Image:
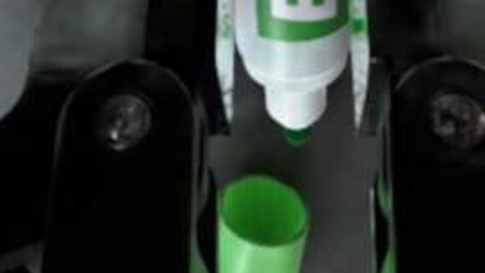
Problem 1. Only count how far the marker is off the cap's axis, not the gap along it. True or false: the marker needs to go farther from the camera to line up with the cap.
False
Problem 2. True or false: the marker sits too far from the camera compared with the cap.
True
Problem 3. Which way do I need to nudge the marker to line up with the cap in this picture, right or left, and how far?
Left, 2 mm
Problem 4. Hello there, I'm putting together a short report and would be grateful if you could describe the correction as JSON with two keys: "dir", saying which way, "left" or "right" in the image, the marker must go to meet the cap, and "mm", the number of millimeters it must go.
{"dir": "left", "mm": 2}
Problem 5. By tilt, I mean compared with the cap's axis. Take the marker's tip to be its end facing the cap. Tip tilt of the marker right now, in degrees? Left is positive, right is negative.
-11°
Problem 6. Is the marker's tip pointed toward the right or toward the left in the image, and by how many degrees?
Toward the right, 11°
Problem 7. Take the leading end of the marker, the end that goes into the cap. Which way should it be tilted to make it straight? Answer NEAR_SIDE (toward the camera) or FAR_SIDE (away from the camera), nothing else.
NEAR_SIDE
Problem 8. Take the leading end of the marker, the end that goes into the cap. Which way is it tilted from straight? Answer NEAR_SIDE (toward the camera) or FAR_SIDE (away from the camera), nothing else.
FAR_SIDE
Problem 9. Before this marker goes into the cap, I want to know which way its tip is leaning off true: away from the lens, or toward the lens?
Away from the lens
